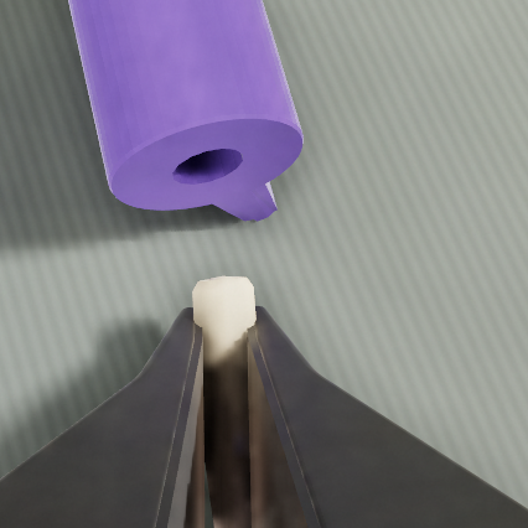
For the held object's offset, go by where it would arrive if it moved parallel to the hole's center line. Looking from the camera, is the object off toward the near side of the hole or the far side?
Far side

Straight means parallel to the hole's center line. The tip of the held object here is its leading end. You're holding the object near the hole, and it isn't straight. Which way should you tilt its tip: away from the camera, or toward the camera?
away

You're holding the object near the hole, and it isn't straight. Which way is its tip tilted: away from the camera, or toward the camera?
toward

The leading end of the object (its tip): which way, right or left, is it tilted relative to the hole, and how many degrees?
Right, 10.7°

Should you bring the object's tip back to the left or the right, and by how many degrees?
The left, 10.7°

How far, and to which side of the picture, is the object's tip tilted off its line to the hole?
10.7° to the right

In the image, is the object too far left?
Yes
